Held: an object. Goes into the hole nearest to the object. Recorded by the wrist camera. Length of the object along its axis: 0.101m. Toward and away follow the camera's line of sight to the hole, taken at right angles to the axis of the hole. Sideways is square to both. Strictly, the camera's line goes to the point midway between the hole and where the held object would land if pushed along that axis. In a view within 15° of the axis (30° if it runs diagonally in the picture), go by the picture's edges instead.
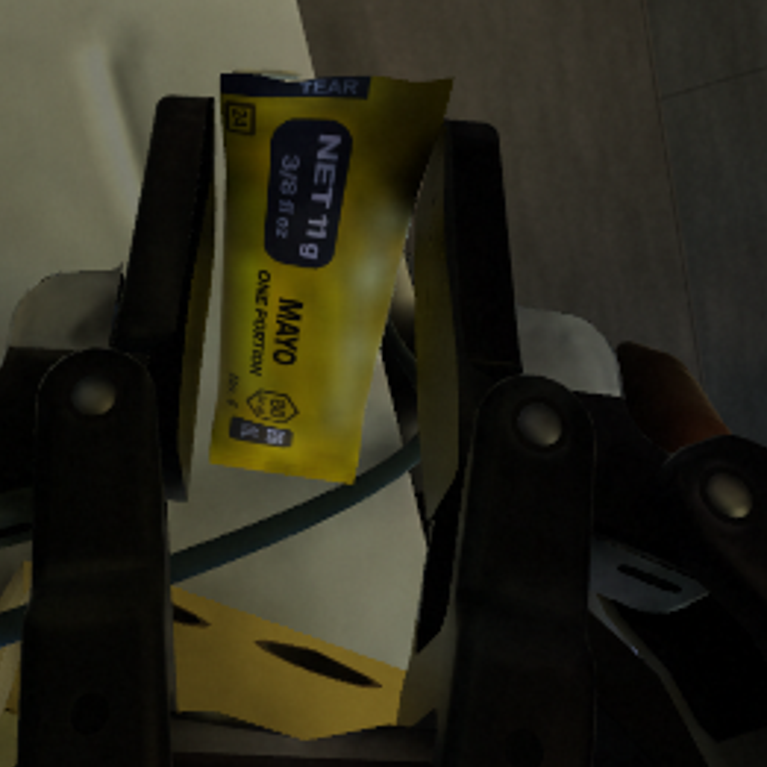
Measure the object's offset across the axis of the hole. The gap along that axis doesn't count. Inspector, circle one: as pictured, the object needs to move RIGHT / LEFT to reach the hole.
Left

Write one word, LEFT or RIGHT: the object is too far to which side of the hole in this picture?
RIGHT

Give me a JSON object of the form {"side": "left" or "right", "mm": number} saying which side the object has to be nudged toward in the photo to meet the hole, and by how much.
{"side": "left", "mm": 6.3}

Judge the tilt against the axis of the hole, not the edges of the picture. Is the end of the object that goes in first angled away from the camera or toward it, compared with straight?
away

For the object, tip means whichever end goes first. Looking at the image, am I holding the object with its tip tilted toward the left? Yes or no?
No

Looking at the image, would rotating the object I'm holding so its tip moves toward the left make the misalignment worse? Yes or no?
No
